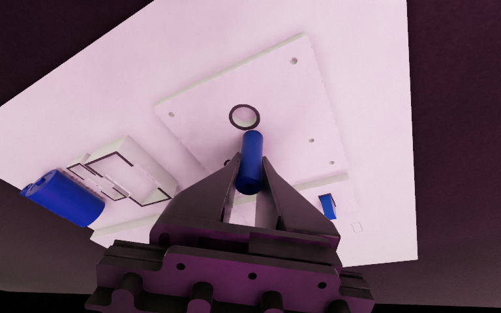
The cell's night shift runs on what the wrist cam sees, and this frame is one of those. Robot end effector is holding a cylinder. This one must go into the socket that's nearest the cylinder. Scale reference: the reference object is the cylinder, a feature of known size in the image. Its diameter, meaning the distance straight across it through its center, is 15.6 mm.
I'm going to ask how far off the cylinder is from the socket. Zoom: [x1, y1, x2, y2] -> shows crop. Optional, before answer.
[210, 70, 350, 210]
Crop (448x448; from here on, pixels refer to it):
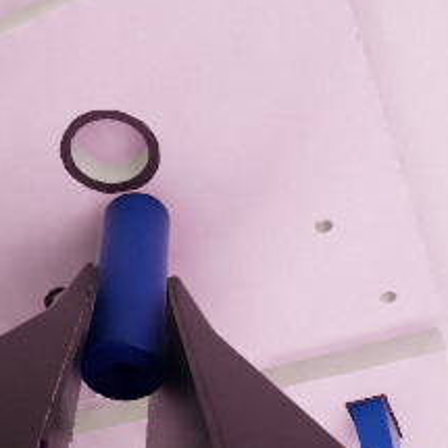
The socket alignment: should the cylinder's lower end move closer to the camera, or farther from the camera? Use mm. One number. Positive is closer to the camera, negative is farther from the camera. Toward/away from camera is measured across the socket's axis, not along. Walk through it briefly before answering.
Leading end at (136,219), socket at (109,153)
Gap along the axis ≈ 1.7 mm
Pushed straight in, it lands at (137,215)
Its miss has a component of 57.6 px farther from the camera
Scale that way ≈ 3.54 px/mm
Offset = 57.6 / 3.54 = 16.3 mm
=> 16.3
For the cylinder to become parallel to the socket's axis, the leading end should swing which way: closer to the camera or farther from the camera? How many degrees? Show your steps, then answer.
If it were straight, the cylinder would be seen about 40° from end-on
It's seen about 34° from end-on
Its back end leans 40 - 34 = 6° closer to the camera, so its leading end points farther from the camera
=> closer, 6°
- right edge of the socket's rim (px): (148,158)
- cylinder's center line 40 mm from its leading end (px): (125,338)
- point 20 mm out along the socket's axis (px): (100,212)
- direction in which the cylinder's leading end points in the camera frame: [0.06, -0.62, 0.78]
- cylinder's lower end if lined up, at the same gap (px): (108,157)
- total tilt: 6°
